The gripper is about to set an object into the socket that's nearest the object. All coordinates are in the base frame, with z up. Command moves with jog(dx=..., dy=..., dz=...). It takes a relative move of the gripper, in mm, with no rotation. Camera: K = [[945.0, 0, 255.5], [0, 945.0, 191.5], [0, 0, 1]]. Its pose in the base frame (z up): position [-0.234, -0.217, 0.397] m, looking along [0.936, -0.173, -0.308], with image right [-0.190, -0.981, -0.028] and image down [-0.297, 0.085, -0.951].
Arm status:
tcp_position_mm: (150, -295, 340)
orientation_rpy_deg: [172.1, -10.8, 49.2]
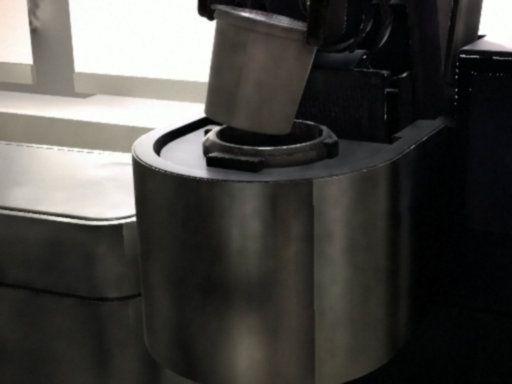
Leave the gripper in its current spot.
jog(dx=0, dy=0, dz=0)
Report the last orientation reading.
[172.1, -10.8, 49.2]
